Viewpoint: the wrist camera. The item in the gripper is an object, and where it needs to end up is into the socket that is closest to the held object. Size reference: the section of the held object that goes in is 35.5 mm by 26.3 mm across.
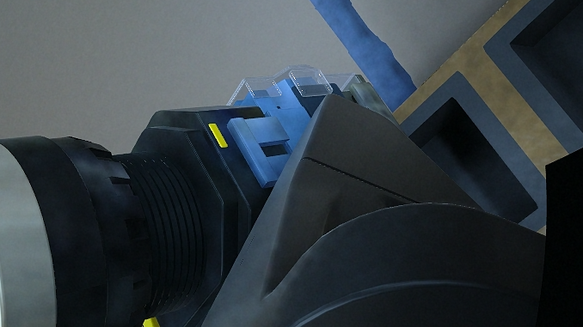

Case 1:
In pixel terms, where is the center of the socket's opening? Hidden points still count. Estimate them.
(429, 204)
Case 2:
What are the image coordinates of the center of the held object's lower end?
(349, 188)
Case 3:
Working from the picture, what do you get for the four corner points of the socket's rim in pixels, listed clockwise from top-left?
(337, 202), (452, 95), (539, 207), (407, 307)
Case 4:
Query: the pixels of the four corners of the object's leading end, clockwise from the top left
(362, 66), (450, 193), (338, 300), (270, 184)
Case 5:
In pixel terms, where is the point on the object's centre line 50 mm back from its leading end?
(74, 246)
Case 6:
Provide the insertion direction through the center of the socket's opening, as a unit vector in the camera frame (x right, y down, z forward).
[0.60, -0.05, 0.80]
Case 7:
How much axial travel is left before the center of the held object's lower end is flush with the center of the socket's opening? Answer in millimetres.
27.0 mm
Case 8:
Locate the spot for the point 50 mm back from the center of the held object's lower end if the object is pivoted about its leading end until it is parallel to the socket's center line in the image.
(109, 233)
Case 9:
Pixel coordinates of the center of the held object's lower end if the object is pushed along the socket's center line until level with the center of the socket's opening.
(424, 174)
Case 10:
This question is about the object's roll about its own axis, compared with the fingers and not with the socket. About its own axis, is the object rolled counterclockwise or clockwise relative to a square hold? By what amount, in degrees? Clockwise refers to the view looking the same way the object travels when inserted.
clockwise, 5.7°
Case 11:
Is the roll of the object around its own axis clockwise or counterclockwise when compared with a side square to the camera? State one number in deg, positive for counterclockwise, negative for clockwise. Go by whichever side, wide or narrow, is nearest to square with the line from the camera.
27.5
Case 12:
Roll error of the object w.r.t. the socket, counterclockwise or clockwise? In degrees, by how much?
counterclockwise, 0.9°
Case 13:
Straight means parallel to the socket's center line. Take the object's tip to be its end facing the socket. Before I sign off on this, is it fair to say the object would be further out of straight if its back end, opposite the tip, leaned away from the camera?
Yes
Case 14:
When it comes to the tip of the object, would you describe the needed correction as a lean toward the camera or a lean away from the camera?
Away
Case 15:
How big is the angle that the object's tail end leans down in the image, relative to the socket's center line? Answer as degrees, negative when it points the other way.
0.5
